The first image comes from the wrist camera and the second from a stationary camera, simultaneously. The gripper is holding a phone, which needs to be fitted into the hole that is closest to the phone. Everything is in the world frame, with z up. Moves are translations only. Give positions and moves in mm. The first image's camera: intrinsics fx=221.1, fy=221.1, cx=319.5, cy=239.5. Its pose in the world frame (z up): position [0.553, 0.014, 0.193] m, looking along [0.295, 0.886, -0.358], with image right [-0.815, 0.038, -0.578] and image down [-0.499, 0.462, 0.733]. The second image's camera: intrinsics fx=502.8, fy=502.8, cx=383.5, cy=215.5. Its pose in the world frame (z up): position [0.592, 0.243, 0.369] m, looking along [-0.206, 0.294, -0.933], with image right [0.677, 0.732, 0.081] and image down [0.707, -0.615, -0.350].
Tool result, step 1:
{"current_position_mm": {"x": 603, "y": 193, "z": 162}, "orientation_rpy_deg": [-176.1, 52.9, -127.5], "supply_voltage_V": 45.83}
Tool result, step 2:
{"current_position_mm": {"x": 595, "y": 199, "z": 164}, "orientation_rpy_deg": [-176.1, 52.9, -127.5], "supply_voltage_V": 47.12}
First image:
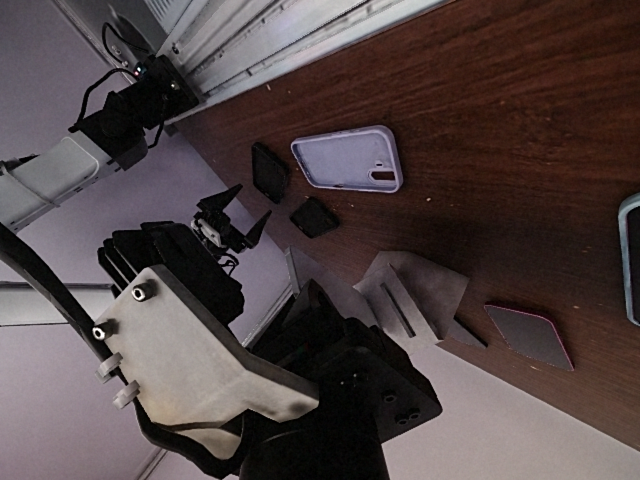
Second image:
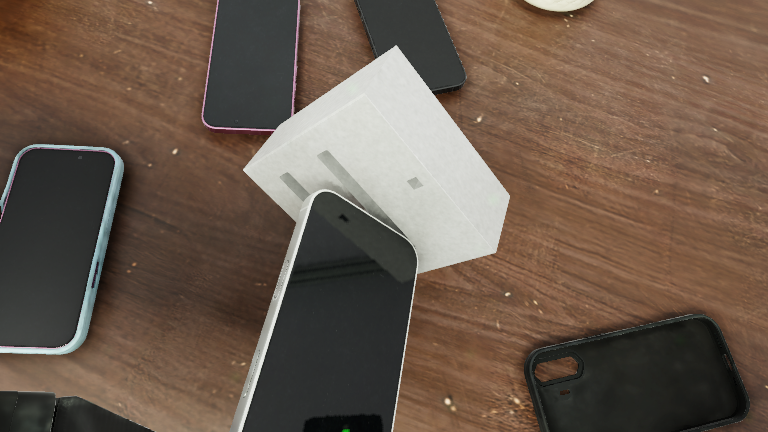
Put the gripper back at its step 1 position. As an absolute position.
{"x": 603, "y": 193, "z": 162}
